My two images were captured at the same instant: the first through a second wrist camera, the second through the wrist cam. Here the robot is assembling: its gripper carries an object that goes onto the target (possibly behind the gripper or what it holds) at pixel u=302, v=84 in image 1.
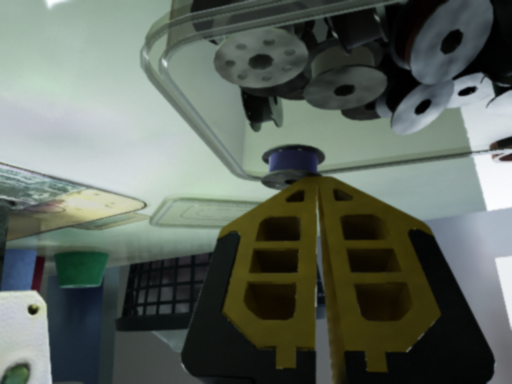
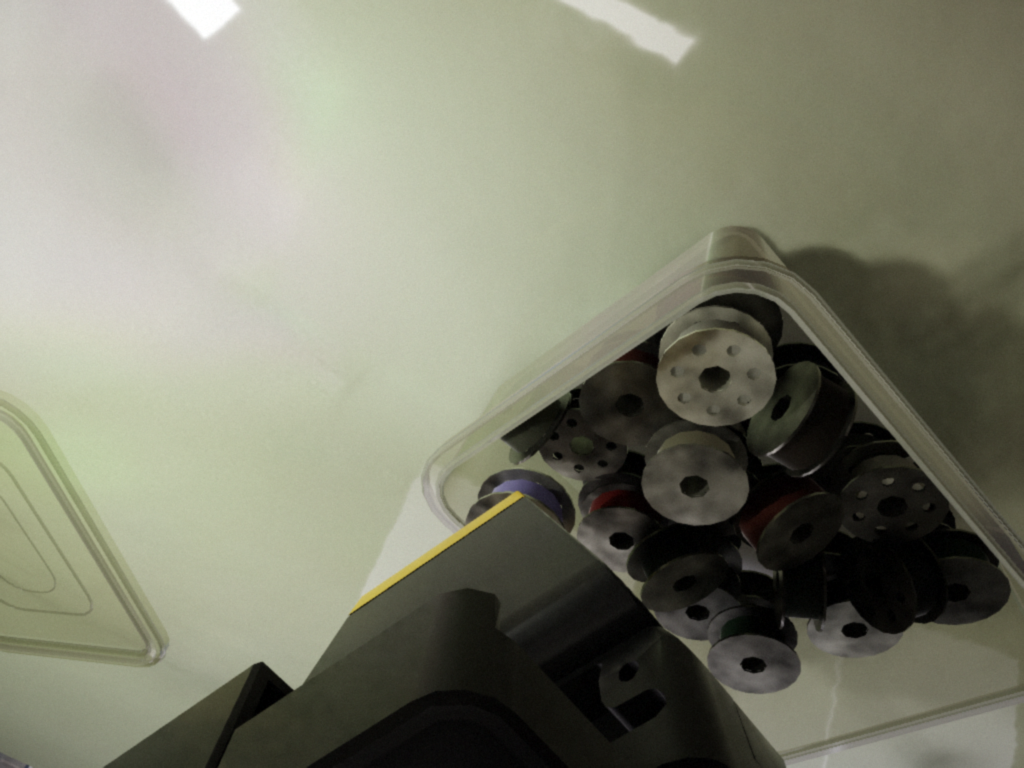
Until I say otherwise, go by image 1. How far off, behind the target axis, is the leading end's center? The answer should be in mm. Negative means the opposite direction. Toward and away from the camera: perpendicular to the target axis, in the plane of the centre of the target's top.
6

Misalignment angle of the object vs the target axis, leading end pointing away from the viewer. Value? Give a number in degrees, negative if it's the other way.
1

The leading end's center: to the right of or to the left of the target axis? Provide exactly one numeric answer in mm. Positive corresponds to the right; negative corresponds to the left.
-6
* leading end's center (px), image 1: [293, 156]
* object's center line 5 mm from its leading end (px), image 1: [293, 171]
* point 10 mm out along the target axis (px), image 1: [305, 111]
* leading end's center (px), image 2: [526, 508]
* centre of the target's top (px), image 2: [581, 446]
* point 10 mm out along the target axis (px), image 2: [575, 474]
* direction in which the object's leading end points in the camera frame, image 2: [0.26, -0.48, 0.84]
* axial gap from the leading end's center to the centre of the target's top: 23 mm
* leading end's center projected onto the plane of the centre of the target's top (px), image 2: [545, 441]
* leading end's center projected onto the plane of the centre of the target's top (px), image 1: [287, 96]

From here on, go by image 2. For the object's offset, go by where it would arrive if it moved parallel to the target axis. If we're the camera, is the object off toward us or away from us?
away from us

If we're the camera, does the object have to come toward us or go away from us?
toward us
